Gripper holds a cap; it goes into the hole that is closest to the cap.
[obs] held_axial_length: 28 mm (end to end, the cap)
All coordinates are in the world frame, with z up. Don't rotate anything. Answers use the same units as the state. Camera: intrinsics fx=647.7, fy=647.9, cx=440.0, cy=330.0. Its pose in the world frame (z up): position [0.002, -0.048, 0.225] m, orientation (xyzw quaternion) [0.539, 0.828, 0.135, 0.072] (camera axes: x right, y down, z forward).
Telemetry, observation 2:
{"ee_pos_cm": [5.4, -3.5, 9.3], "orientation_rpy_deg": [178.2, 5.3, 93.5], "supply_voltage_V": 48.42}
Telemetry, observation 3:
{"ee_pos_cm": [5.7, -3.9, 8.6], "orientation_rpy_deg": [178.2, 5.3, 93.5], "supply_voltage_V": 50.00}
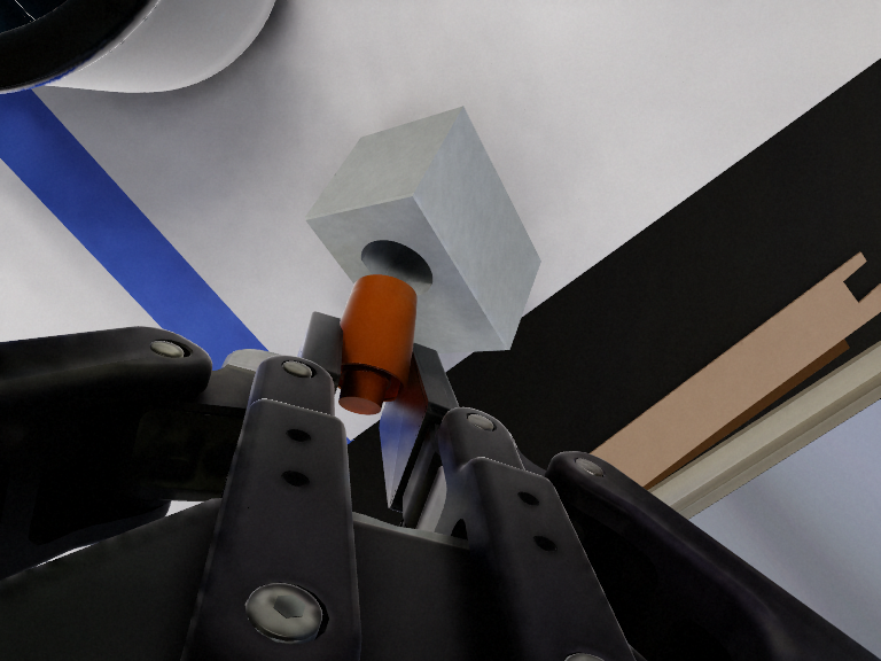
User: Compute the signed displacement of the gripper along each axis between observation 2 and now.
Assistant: [0.3, -0.4, -0.7]

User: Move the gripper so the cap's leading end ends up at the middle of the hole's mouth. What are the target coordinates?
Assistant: [5.3, -3.8, 7.6]

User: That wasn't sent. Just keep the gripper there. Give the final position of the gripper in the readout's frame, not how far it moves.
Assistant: [5.7, -3.9, 8.6]
